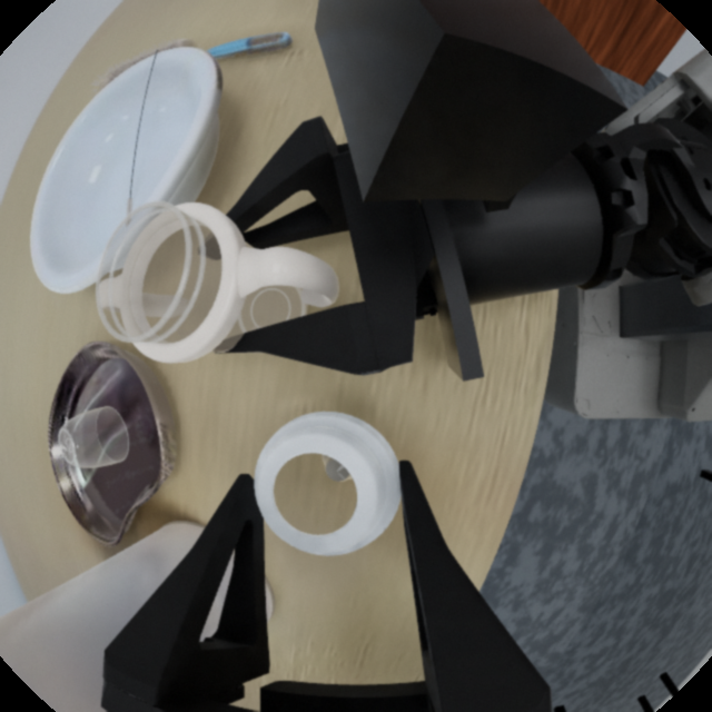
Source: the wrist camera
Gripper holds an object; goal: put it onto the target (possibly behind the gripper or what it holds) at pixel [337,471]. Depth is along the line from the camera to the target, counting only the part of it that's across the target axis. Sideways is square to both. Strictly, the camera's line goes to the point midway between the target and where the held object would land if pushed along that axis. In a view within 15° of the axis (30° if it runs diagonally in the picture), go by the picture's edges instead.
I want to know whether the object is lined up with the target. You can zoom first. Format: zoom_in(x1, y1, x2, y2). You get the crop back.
zoom_in(230, 350, 480, 600)
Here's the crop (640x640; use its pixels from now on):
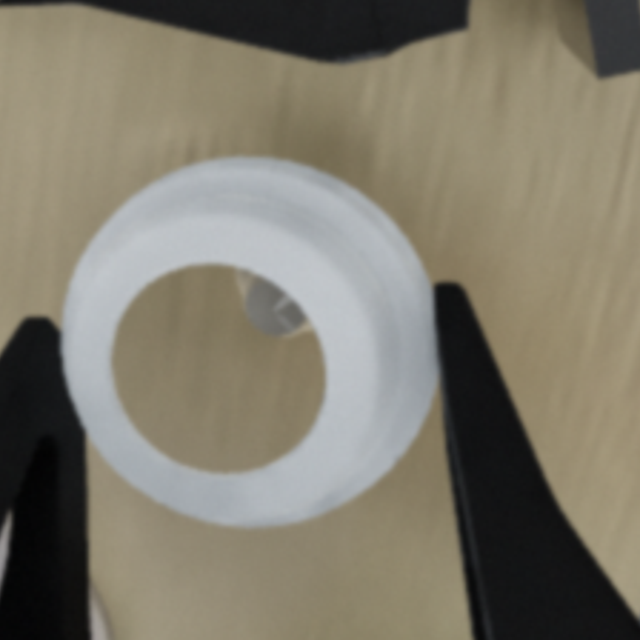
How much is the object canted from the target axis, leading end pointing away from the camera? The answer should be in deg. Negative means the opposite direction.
13.6
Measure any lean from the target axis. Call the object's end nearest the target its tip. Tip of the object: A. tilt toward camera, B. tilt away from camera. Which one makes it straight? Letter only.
A
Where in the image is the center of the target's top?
(274, 309)
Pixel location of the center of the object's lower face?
(251, 341)
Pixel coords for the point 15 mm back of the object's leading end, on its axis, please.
(229, 360)
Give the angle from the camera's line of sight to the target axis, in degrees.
24.2
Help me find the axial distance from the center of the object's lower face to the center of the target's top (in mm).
13.7
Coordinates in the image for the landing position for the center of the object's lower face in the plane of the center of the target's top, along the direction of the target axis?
(272, 307)
